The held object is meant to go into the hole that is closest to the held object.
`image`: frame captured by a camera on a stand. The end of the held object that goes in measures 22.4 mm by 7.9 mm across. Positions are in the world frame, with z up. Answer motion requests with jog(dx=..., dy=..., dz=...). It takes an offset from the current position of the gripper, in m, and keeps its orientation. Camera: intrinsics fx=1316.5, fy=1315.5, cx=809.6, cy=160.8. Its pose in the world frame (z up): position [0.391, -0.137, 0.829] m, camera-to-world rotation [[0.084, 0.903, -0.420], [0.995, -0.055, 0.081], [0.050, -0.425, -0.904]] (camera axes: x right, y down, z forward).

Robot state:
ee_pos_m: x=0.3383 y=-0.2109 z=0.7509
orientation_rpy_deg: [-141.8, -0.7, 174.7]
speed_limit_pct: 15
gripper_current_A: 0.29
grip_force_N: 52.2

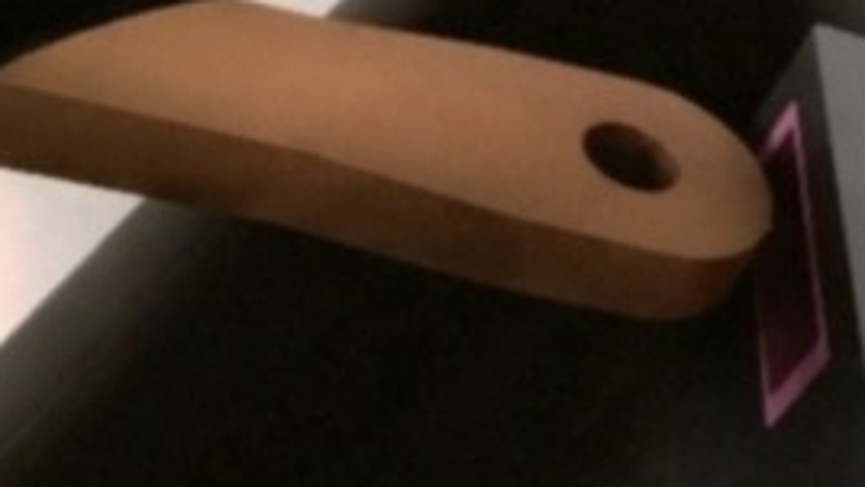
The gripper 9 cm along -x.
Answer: jog(dx=-0.0900, dy=0.0000, dz=0.0000)

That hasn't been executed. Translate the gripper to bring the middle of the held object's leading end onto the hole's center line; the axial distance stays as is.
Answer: jog(dx=0.0043, dy=0.0007, dz=0.0027)
